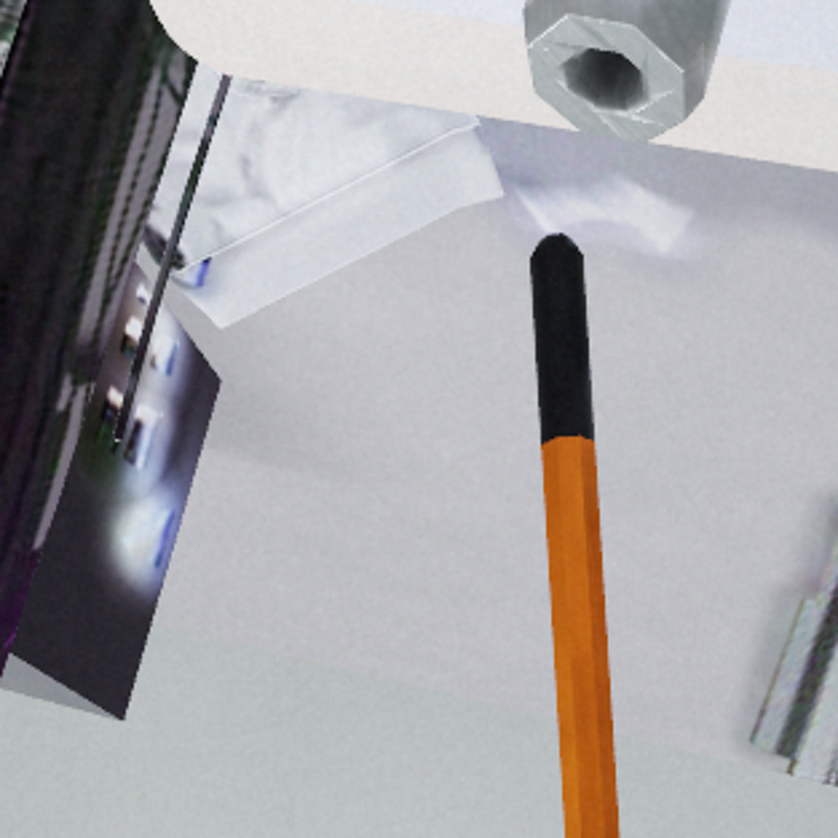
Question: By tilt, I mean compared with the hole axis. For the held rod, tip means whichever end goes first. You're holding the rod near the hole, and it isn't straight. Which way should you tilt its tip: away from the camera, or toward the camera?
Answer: toward
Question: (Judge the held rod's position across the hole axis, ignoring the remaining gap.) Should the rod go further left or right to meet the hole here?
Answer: right
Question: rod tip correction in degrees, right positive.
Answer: 19
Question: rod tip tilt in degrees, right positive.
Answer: -19
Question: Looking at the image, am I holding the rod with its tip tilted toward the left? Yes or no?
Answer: Yes
